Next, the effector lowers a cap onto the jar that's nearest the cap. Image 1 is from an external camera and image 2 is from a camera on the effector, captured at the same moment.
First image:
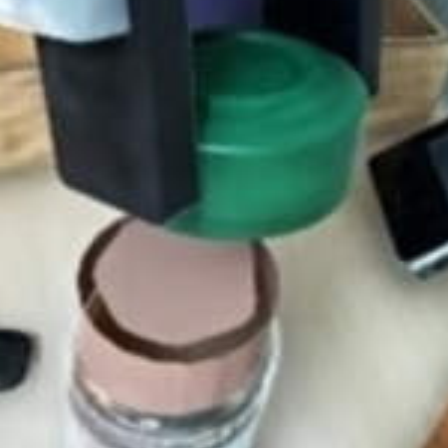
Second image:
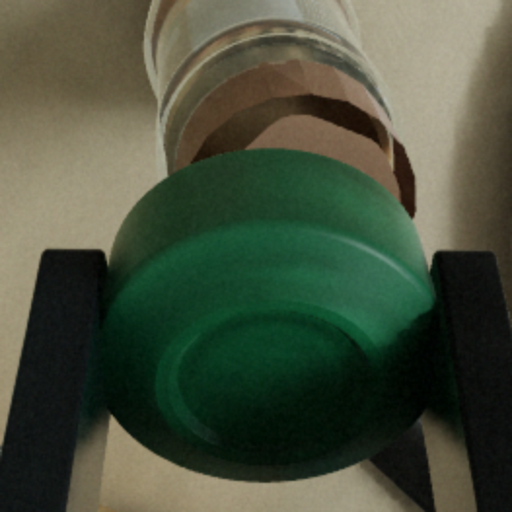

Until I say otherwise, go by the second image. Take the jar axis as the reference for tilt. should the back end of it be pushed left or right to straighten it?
right
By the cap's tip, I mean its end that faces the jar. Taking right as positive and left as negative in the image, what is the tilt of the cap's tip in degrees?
6°
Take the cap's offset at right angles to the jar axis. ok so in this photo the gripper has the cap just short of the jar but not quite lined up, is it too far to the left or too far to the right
too far to the left
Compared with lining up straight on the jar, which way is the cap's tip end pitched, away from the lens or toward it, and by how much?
Toward the lens, 10°
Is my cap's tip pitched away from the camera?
No.
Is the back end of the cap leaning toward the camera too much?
No
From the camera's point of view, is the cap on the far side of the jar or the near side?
The near side
